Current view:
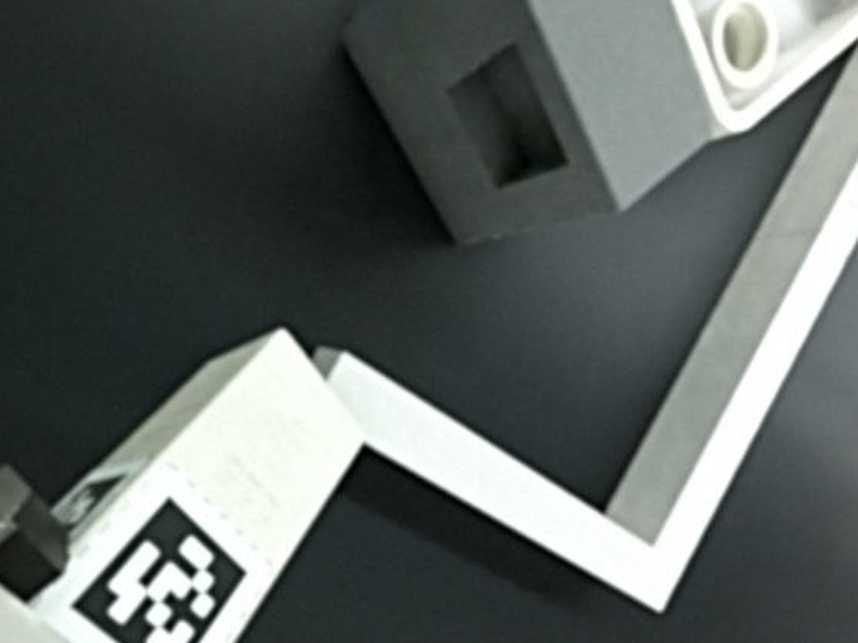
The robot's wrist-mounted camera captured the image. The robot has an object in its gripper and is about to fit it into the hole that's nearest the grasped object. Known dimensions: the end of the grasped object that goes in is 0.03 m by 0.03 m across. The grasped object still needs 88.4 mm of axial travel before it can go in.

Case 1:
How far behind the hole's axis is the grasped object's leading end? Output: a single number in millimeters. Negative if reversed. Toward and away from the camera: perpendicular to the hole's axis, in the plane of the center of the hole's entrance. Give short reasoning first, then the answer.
Leading end at [285, 396], hole at [503, 124]
Gap along the axis ≈ 88.4 mm
Pushed straight in, it lands at [553, 186]
Its miss has a component of 8.7 px toward the viewer
Scale that way ≈ 2.61 px/mm
Offset = 8.7 / 2.61 = 3.3 mm
Answer: -3.3
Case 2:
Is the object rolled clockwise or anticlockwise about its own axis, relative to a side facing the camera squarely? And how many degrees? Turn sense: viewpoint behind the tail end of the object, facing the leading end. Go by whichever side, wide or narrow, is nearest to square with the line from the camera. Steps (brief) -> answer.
Across its leading end, its midline runs from [243, 345] to [324, 443]
Square to the camera, that would run from [234, 354] to [335, 437]
So it's rolled about 19° clockwise
Answer: Clockwise, 19°
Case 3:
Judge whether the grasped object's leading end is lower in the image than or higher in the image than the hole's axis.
Lower
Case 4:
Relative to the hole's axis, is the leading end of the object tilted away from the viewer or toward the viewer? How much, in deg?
Away, 31°
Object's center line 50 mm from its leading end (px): [126, 586]
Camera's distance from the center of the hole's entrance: 15.9 cm
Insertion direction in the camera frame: [0.76, -0.62, 0.19]
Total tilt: 32°
